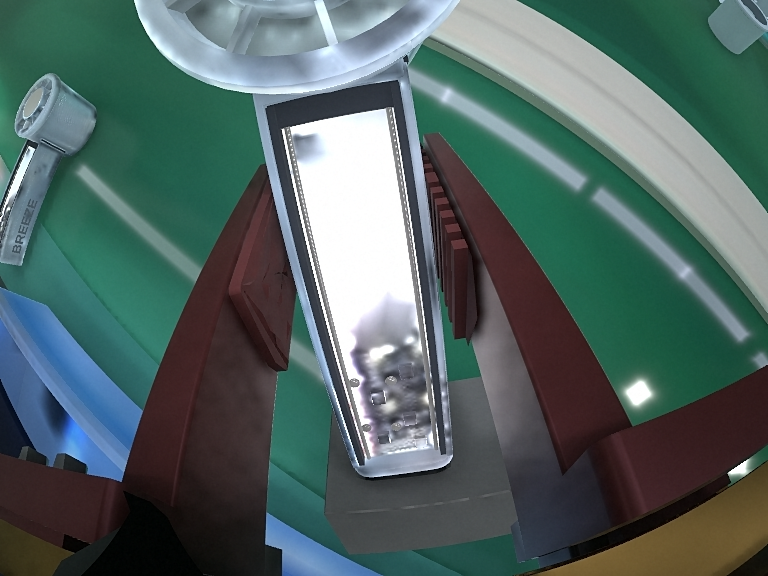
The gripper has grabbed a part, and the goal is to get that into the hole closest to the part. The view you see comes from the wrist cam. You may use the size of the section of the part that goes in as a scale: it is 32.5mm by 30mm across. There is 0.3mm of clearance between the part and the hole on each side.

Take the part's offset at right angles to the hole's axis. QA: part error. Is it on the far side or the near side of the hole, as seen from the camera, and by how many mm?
Near side, 3.3 mm
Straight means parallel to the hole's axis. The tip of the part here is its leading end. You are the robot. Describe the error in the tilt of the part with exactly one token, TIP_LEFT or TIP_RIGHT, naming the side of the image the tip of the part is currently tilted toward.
TIP_RIGHT
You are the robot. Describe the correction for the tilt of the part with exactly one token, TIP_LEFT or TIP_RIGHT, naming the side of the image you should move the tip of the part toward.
TIP_LEFT
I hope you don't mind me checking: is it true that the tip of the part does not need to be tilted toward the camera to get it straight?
Yes
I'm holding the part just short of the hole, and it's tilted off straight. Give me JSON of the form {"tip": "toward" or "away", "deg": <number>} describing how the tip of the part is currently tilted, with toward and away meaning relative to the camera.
{"tip": "toward", "deg": 6}
